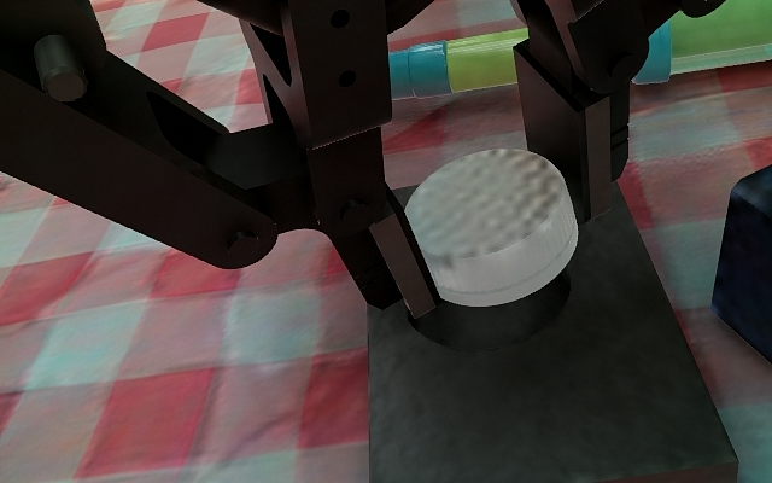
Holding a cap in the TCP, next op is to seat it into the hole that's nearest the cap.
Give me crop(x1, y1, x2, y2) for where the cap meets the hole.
crop(300, 43, 740, 483)
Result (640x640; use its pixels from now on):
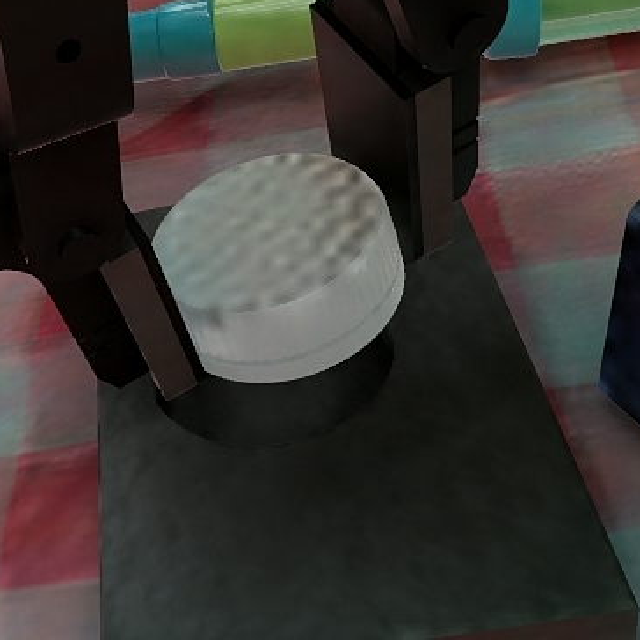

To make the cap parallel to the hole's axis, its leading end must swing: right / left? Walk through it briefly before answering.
Leading end at (285, 293)
10 mm back along its center line: (267, 245)
If it were straight, that would be at (276, 242)
The difference has a component of 8.8 px left
At about 6.97 px/mm, that's 8.8 / 6.97 = 1.3 mm
Its top leans asin(1.3 / 10) = 7° that way, so its leading end points right
=> Left

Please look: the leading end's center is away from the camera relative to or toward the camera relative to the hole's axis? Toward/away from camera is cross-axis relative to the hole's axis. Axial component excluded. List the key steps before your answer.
Leading end at (285, 293), hole at (267, 350)
Gap along the axis ≈ 14.7 mm
Pushed straight in, it lands at (297, 361)
Its miss has a component of 15.7 px toward the camera
Scale that way ≈ 4.41 px/mm
Offset = 15.7 / 4.41 = 3.6 mm
=> Toward

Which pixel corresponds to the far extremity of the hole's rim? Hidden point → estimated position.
(253, 271)

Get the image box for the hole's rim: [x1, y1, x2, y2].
[146, 269, 394, 446]

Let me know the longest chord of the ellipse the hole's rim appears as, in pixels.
249 px

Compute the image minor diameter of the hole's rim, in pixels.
174 px

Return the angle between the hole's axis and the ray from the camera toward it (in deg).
46 deg

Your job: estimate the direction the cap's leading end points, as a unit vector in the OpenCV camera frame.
[0.34, 0.70, 0.63]

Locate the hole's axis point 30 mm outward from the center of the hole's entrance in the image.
(238, 204)
